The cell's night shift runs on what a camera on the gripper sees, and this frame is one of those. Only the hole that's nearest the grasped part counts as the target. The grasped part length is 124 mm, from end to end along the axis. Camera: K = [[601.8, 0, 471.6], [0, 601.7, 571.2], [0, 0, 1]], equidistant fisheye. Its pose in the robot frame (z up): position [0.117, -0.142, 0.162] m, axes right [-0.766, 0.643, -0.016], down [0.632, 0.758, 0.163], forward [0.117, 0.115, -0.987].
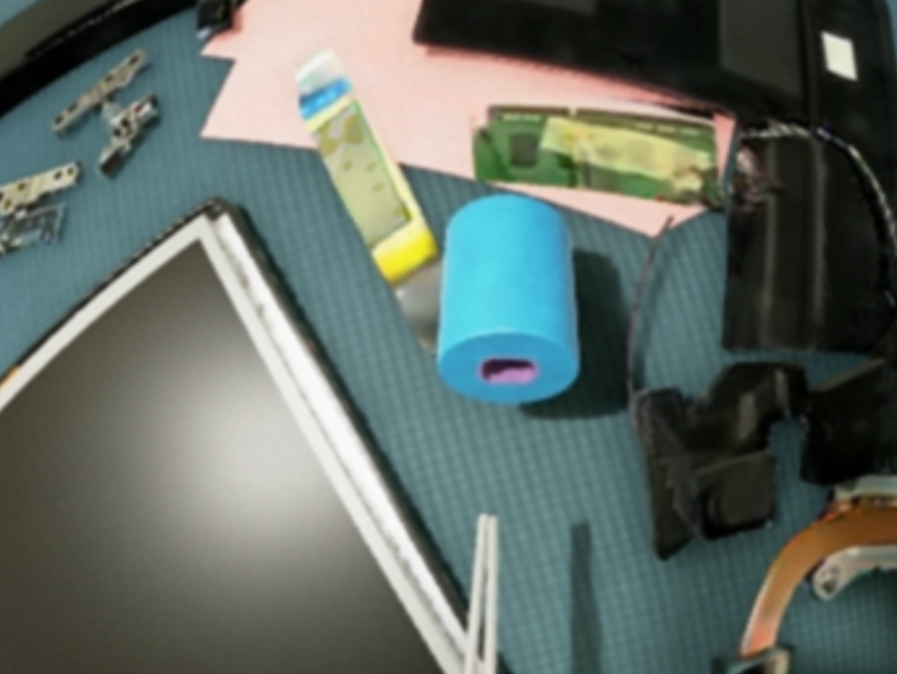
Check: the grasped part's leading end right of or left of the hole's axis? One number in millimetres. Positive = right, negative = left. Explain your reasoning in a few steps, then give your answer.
Leading end at (488, 516), hole at (508, 371)
Gap along the axis ≈ 29.7 mm
Pushed straight in, it lands at (491, 379)
Its miss has a component of 16.8 px left
Scale that way ≈ 4.93 px/mm
Offset = 16.8 / 4.93 = 3.4 mm
=> -3.4
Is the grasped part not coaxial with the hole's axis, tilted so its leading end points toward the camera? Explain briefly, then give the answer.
If it were straight, the grasped part would be seen about 73° from end-on
It's seen about 80° from end-on
Its back end leans 80 - 73 = 7° away from the camera, so its leading end points toward the camera
=> yes
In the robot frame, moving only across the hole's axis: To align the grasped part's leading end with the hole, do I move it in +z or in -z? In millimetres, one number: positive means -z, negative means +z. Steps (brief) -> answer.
Move right ≈ 3.4 mm, along [-0.76, 0.65, 0.03]
Move away from the camera ≈ -3.3 mm, along [0.22, 0.29, -0.93]
z: 3.4 × 0.03 + -3.3 × -0.93 = 3.2 mm
=> -3.2
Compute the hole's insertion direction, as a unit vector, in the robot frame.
[-0.62, -0.70, -0.36]
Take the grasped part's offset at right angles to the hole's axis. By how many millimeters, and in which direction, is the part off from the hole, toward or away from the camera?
3.3 mm away from the camera
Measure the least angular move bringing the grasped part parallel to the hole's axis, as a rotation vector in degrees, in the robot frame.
[5, -5, 1]
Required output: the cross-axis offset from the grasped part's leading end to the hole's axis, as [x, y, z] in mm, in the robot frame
[-3.3, 1.3, 3.2]
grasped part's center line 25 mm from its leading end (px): (481, 649)
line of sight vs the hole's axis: 59°
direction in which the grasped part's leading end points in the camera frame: [0.05, -1.00, 0.08]
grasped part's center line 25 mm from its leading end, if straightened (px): (485, 649)
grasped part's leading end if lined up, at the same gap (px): (506, 511)
